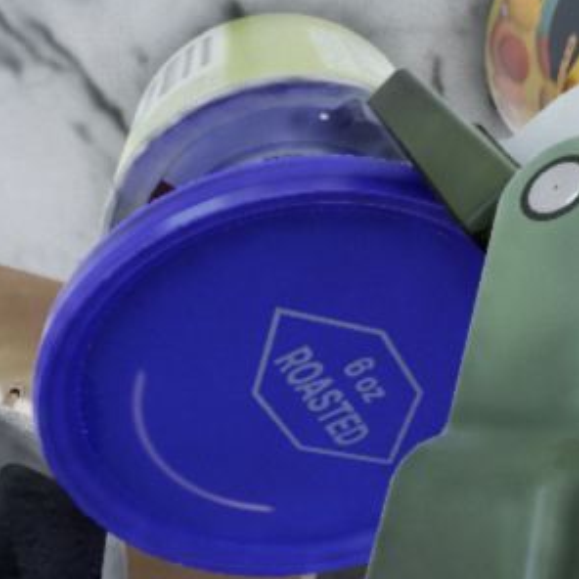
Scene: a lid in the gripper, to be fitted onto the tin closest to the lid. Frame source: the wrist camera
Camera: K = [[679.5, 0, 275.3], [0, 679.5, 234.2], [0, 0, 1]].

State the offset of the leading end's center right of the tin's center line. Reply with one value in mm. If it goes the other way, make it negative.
-3
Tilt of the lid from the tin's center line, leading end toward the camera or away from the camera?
toward
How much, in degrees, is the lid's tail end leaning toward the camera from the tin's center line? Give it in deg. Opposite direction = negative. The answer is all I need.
-2
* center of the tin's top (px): x=295, y=266
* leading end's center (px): x=304, y=386
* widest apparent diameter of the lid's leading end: 521 px
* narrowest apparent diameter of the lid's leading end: 382 px
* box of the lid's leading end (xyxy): [37, 154, 554, 543]
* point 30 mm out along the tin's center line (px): x=314, y=356
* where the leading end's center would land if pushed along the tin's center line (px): x=281, y=265
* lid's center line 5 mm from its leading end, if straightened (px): x=308, y=407
